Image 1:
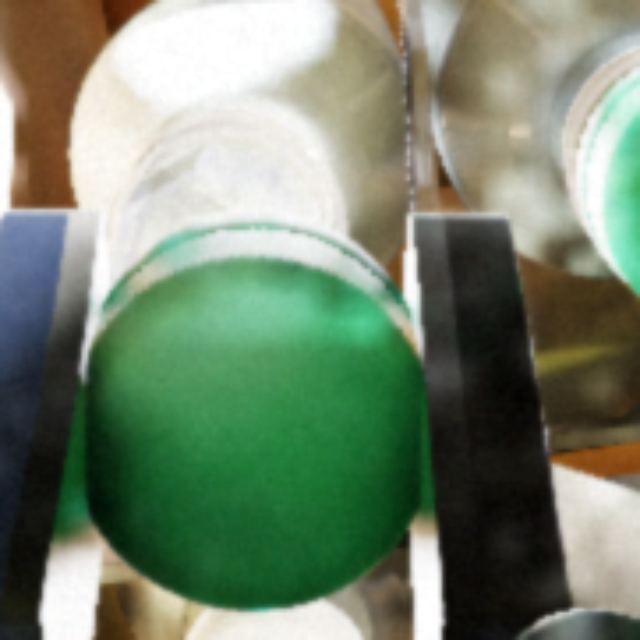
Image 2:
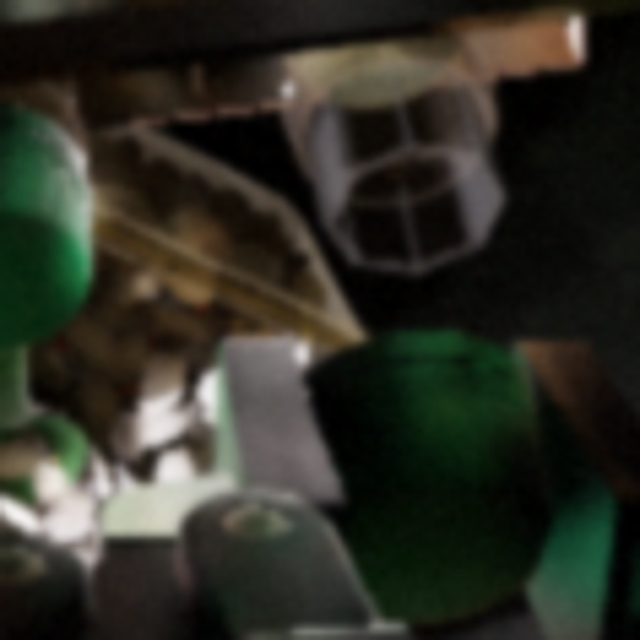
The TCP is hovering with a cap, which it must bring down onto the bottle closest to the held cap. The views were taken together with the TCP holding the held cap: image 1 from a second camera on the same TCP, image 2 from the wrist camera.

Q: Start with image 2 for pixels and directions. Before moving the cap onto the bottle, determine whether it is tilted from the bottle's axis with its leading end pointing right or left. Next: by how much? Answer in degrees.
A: 2 degrees right
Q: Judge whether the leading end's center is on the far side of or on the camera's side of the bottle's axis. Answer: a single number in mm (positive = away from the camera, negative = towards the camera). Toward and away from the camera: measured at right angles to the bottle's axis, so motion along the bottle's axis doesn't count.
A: -1.7
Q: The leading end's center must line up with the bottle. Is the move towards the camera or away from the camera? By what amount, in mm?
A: 1.7 mm away
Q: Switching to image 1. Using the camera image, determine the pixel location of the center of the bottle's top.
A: (215, 274)
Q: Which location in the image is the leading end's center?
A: (256, 367)
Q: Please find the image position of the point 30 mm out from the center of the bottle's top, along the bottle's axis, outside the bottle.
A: (188, 368)
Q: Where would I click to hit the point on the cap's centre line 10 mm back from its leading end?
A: (254, 407)
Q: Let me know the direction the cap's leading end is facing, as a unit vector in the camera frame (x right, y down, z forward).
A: [0.00, -0.15, 0.99]
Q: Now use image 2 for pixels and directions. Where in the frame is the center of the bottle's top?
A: (412, 210)
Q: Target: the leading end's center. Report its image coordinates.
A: (406, 410)
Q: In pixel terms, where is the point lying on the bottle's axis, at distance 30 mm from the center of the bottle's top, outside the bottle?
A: (459, 424)
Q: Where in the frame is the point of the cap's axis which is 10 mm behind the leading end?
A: (418, 493)
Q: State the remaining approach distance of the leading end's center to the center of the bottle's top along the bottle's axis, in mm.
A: 28.3 mm
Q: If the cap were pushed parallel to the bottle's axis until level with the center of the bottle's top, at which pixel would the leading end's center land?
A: (367, 209)
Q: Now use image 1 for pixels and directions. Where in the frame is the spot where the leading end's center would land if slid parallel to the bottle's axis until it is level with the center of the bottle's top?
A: (269, 278)
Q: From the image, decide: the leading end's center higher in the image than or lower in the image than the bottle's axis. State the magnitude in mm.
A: 0.4 mm lower
